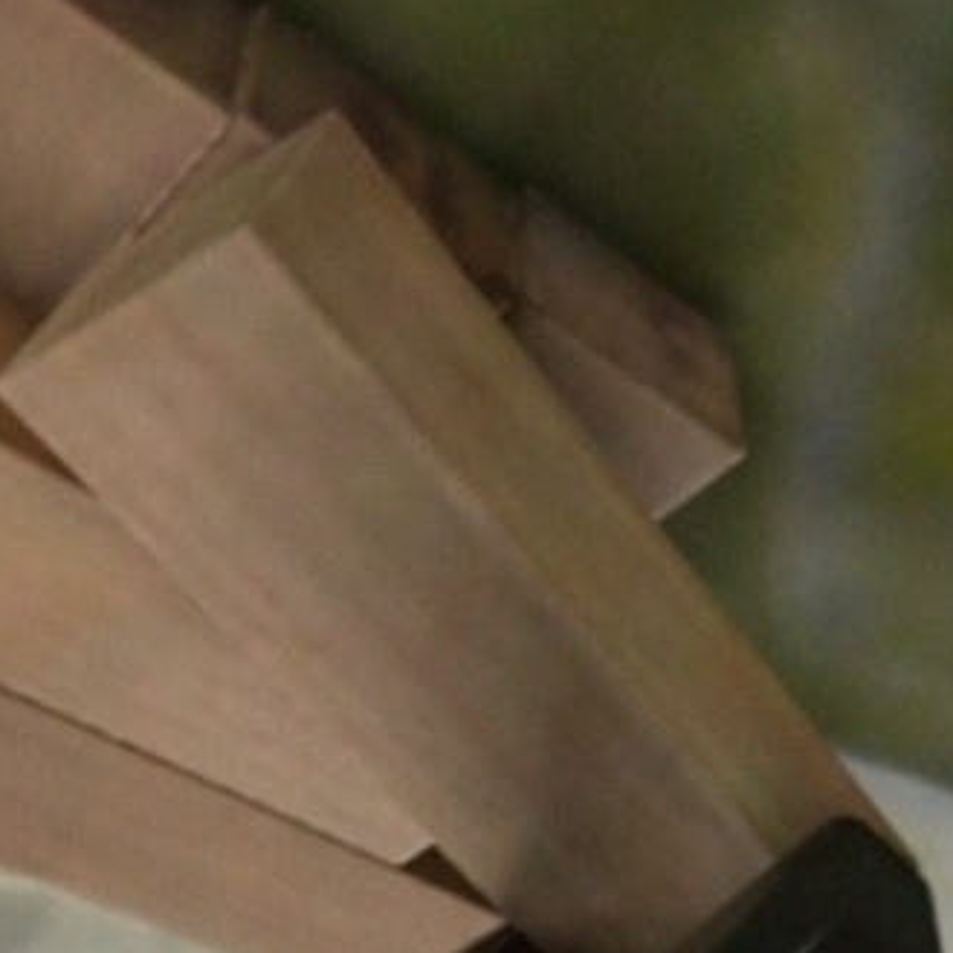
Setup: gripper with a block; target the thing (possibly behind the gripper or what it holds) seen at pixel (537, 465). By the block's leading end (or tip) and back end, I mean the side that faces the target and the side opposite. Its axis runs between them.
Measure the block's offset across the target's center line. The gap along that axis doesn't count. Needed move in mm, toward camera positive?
-2.3 mm
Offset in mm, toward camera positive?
2.3 mm
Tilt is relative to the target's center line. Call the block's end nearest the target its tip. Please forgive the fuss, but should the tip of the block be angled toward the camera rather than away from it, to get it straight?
Yes
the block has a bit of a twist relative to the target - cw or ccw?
cw
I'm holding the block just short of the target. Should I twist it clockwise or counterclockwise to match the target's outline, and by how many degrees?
Counterclockwise, 10 degrees.
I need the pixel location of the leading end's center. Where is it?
(540, 588)
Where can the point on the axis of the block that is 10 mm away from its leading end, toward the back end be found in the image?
(503, 679)
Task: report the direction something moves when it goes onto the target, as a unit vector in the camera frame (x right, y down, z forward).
[-0.02, -0.76, 0.65]
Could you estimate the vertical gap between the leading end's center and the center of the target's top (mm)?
15.7 mm
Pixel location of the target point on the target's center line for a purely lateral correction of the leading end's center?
(538, 608)
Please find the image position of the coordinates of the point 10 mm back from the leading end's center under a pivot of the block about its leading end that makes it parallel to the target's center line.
(540, 692)
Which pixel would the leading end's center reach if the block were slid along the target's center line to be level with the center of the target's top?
(539, 444)
